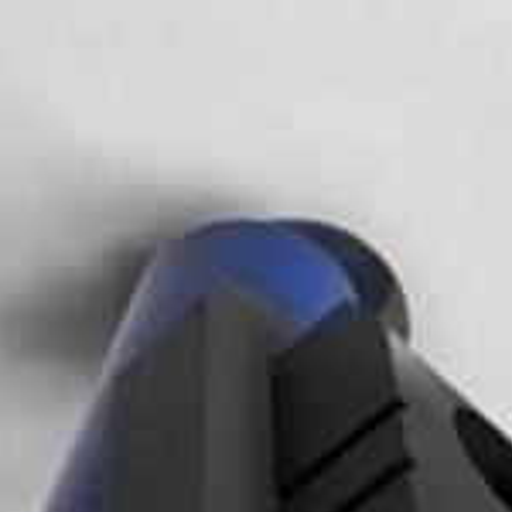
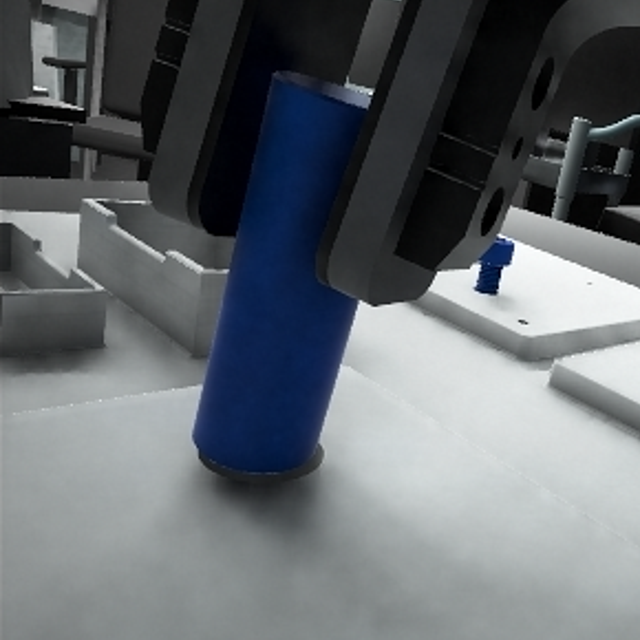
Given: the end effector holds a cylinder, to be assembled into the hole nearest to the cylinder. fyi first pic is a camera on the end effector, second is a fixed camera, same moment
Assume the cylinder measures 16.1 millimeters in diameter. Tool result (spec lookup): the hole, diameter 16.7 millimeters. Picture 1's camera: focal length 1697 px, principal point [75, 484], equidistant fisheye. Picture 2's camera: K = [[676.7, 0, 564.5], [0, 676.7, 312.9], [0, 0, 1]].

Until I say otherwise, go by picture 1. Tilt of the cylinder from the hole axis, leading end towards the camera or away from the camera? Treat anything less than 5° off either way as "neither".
neither
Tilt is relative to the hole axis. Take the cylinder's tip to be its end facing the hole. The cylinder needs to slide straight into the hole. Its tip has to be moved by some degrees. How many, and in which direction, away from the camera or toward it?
4 degrees, away from the camera.
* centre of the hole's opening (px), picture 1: [291, 332]
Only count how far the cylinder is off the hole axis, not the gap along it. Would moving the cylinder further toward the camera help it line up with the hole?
No
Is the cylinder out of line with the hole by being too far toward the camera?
Yes
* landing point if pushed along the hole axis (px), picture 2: [253, 462]
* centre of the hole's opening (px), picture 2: [263, 450]
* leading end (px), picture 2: [256, 440]
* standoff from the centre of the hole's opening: 3.4 mm
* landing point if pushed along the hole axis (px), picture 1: [248, 307]
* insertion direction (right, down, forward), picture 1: [0.10, -0.45, 0.89]
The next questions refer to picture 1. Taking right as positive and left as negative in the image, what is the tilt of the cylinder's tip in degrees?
6°
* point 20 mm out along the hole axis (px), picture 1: [294, 454]
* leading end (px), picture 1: [247, 324]
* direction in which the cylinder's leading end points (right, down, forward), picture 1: [0.21, -0.51, 0.84]
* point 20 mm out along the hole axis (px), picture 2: [282, 322]
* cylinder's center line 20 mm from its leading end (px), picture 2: [289, 313]
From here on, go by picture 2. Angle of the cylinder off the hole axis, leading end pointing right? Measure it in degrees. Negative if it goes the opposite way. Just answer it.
-5
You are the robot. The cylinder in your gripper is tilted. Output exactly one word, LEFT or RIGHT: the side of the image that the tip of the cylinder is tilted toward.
LEFT
